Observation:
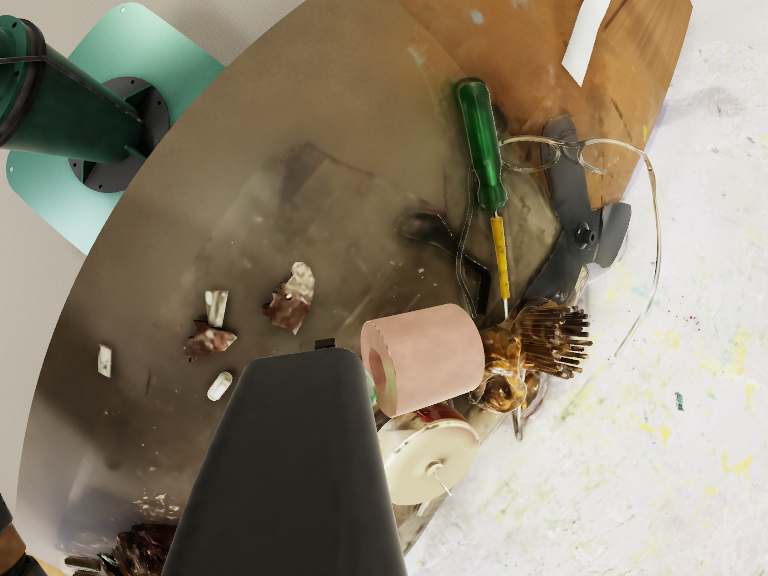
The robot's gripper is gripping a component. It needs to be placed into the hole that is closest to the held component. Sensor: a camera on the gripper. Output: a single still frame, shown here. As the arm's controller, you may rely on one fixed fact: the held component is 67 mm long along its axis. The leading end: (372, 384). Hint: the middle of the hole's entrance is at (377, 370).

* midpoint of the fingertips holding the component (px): (335, 389)
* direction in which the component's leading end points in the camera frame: [0.93, -0.23, 0.29]
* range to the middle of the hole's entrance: 21.4 cm
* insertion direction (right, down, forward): [0.92, -0.16, 0.35]
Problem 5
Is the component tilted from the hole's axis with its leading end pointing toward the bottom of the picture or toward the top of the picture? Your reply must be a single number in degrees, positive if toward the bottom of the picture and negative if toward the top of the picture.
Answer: -2.8
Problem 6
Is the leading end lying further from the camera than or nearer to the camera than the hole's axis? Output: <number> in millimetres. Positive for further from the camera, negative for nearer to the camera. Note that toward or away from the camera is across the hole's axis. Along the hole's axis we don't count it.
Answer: -3.1
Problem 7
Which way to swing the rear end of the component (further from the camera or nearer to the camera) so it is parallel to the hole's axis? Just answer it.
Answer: nearer
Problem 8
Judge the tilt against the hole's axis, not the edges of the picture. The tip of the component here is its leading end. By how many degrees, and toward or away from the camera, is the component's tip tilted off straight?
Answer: 4.3 degrees, toward the camera.
